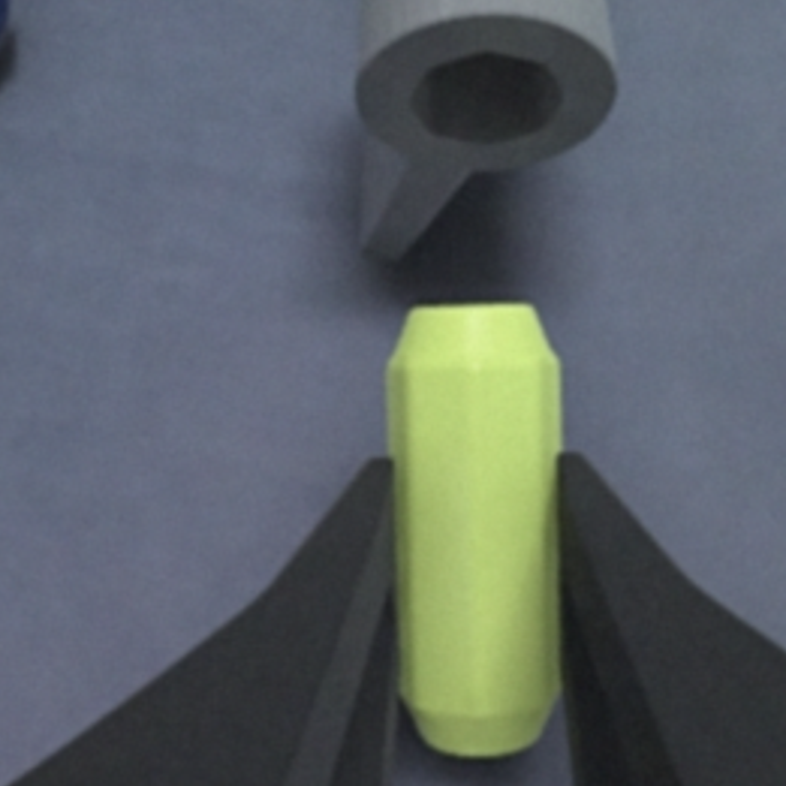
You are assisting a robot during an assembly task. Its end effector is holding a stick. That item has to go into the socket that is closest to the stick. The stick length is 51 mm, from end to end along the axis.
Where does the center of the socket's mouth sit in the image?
[486, 101]
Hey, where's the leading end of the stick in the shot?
[471, 306]
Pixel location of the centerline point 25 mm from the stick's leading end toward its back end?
[476, 524]
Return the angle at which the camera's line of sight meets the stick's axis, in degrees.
89
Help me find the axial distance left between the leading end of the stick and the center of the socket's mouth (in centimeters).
2.87
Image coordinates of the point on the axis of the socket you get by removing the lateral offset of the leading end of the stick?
[497, 306]
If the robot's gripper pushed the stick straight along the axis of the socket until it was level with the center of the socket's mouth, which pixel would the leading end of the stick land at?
[463, 101]
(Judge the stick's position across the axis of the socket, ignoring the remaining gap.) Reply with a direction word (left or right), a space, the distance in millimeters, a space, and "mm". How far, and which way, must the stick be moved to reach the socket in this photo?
right 3.0 mm
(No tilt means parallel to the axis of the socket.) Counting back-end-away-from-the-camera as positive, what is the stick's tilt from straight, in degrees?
23 degrees
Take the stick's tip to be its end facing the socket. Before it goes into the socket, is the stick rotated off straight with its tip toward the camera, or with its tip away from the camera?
It's rotated with its tip toward the camera.
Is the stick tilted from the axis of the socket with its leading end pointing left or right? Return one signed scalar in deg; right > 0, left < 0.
1
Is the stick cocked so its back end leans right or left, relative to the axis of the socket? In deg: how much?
1 degree left
